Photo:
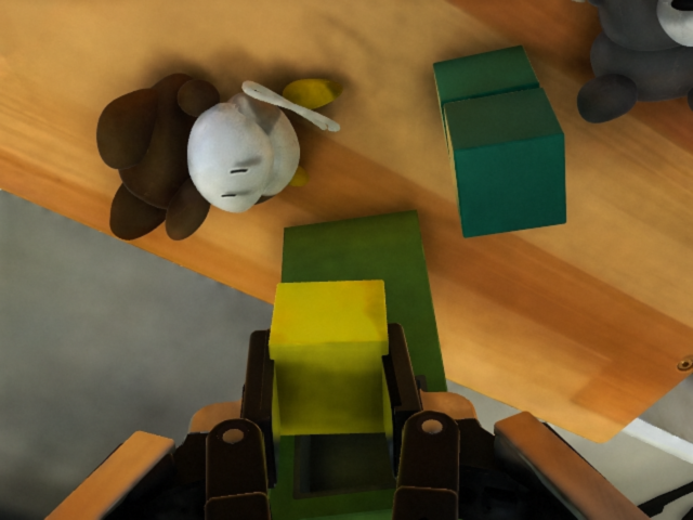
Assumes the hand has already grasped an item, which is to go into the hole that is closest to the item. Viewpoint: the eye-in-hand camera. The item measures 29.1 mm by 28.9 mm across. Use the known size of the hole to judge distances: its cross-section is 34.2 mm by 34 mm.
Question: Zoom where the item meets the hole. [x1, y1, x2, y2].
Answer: [150, 230, 440, 520]
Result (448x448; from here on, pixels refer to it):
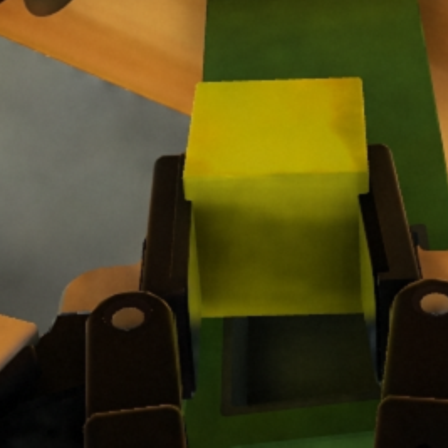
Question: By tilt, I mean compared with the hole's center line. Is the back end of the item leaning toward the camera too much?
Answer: No
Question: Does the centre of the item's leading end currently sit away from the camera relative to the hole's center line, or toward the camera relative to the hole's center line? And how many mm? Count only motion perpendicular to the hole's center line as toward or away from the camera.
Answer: away, 10 mm
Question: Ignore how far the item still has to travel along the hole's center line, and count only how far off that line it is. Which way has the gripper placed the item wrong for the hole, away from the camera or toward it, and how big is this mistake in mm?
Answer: Away from the camera, 10 mm.
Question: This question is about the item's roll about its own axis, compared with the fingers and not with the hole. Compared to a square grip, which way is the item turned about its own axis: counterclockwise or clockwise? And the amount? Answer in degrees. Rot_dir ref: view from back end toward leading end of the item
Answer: clockwise, 1 deg
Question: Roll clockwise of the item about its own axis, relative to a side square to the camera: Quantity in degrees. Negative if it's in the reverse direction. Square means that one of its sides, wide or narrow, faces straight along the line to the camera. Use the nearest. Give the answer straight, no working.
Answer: 3
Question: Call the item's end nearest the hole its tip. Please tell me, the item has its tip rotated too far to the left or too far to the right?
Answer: Too far to the left.
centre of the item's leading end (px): (285, 261)
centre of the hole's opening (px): (329, 314)
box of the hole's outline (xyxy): [230, 230, 438, 407]
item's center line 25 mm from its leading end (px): (278, 144)
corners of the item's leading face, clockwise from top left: (208, 213), (363, 209), (370, 314), (196, 319)
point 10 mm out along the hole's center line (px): (321, 276)
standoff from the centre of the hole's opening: 5 mm
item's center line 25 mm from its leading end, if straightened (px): (261, 159)
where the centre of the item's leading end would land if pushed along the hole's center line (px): (289, 279)
